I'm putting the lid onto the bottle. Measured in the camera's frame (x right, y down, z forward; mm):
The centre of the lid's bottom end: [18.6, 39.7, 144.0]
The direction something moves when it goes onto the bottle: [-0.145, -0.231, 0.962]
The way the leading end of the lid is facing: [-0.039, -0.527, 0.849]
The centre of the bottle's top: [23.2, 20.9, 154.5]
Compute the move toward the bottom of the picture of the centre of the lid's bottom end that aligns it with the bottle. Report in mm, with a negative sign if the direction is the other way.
-16
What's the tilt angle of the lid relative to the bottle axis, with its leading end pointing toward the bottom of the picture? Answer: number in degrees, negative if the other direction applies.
-18.3
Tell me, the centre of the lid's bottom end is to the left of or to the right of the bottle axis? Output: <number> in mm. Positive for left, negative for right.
7
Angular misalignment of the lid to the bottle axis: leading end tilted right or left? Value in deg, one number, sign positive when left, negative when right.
-5.7
